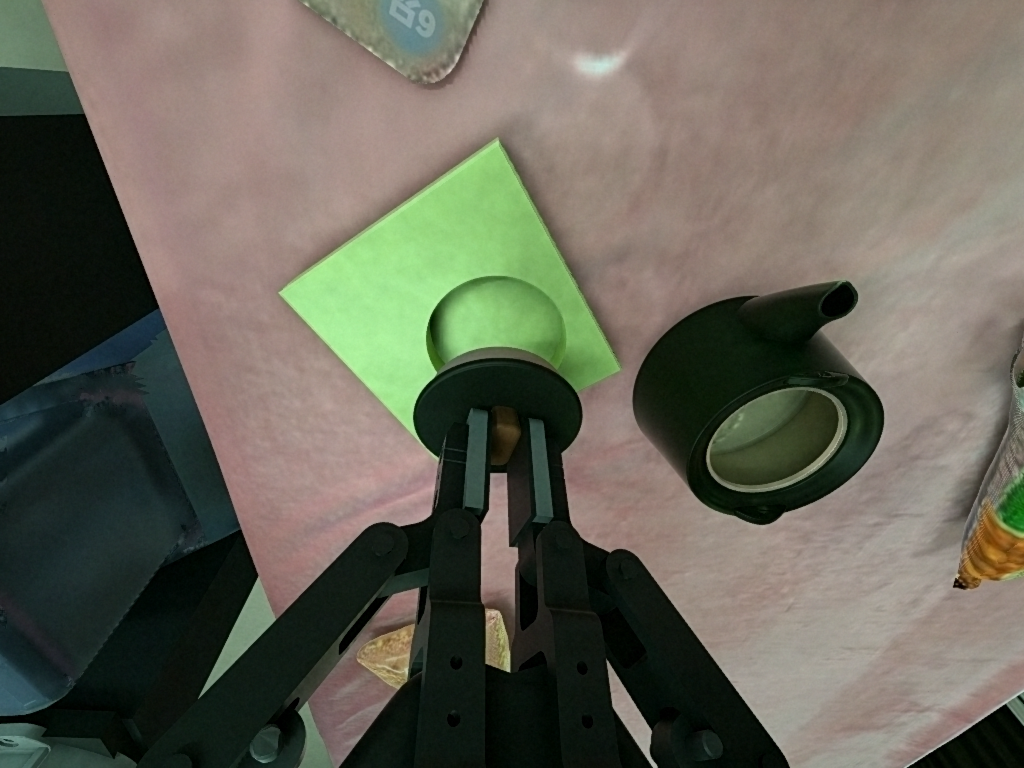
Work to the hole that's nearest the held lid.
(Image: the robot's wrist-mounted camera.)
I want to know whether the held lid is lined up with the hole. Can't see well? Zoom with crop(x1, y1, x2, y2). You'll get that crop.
crop(310, 230, 620, 540)
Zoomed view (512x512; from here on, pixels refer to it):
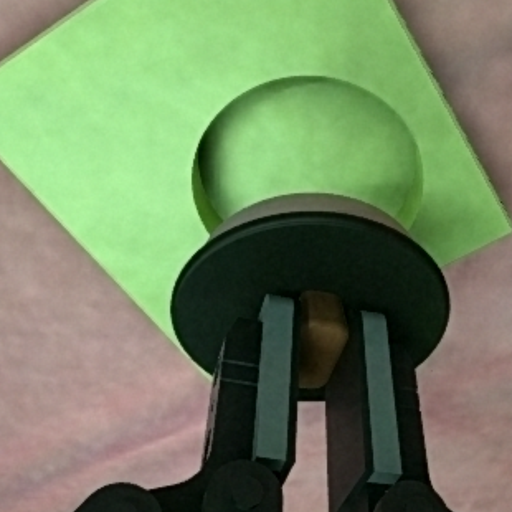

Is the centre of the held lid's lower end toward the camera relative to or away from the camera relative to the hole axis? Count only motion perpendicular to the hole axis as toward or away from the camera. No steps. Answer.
away

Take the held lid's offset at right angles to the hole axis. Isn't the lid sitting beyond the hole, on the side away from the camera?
Yes

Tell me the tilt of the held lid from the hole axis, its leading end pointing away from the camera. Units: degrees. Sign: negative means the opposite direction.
-11.5

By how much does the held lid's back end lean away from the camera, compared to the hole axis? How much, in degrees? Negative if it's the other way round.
+11.5

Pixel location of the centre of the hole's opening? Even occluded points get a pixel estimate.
(308, 188)

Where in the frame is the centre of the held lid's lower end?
(310, 277)

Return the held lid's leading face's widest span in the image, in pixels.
224

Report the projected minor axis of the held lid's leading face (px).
156

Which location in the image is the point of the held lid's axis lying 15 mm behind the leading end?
(311, 327)

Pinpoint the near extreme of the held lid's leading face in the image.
(308, 190)

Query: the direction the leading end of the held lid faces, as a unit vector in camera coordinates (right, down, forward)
[-0.03, -0.70, 0.72]

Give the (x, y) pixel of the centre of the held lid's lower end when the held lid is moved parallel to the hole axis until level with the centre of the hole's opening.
(308, 204)

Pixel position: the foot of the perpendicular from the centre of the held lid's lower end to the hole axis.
(310, 259)
